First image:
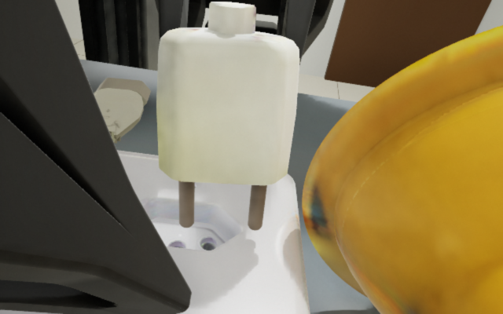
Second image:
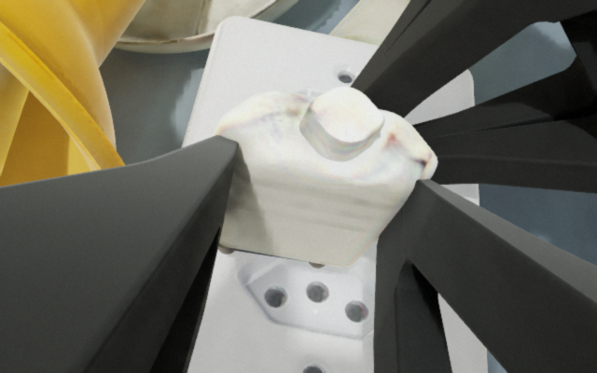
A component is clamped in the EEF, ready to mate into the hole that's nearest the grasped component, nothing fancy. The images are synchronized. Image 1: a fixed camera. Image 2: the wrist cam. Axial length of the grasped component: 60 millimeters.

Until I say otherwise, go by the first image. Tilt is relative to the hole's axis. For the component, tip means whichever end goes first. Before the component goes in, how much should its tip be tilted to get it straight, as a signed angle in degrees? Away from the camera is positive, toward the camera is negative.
+8°
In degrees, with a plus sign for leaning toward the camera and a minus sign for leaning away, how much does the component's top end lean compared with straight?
-8°
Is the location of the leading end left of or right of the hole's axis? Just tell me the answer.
right
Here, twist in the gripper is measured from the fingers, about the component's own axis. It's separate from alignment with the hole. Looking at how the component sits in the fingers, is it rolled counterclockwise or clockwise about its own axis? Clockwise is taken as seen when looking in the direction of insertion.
counterclockwise
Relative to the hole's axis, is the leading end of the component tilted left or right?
right
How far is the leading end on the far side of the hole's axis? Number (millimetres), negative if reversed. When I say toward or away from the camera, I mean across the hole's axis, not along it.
-5
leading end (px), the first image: (220, 226)
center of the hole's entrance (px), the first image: (180, 221)
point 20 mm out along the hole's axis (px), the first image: (181, 170)
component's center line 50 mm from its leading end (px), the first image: (230, 52)
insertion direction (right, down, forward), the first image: [-0.14, 0.81, 0.57]
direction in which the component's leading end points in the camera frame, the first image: [-0.08, 0.89, 0.46]
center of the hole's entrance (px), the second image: (322, 289)
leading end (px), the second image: (271, 253)
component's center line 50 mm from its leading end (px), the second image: (328, 148)
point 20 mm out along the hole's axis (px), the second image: (343, 249)
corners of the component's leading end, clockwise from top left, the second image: (219, 235), (325, 252), (323, 271), (215, 254)
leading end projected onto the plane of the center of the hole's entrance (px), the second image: (269, 261)
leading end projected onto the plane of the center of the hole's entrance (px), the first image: (219, 236)
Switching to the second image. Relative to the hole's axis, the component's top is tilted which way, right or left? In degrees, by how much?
right, 5°
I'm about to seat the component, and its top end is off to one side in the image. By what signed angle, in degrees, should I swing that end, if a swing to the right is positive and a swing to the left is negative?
-5°
